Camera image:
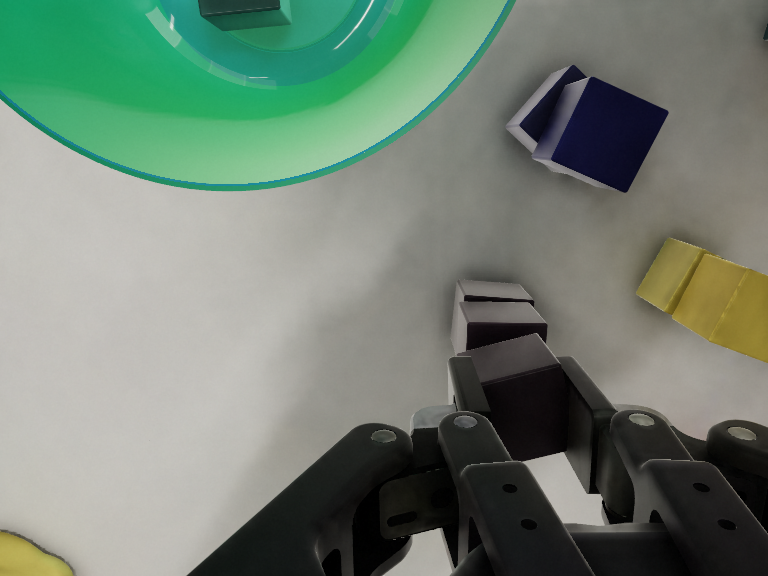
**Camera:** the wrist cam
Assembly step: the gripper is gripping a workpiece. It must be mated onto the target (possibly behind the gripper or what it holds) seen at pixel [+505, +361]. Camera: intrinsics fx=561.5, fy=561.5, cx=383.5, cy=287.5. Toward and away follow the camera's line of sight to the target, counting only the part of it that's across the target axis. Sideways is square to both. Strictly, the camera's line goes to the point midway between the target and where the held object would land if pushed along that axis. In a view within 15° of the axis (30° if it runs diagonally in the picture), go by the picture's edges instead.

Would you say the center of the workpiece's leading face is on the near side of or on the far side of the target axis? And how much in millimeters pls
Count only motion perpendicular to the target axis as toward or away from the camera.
1.9 mm to the far side
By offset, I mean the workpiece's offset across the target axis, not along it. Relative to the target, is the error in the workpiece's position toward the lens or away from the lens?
Away from the lens
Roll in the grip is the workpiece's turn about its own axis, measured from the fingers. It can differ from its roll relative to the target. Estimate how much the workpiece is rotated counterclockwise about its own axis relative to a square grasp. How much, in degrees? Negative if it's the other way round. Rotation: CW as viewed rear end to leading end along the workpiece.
15
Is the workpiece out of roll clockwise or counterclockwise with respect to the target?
Counterclockwise
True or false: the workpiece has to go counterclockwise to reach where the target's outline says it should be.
False.
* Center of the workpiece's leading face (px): [505, 380]
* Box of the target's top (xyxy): [463, 322, 549, 398]
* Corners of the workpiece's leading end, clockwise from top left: [455, 352], [537, 331], [554, 406], [474, 426]
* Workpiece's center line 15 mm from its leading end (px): [515, 401]
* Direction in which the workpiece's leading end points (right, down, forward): [0.01, -0.24, 0.97]
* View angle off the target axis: 25°
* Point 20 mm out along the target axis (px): [519, 387]
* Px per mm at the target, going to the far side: 2.9
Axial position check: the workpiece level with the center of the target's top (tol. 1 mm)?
No
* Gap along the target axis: 8.2 mm
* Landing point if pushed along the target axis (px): [500, 369]
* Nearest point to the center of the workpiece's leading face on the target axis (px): [511, 371]
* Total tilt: 0°
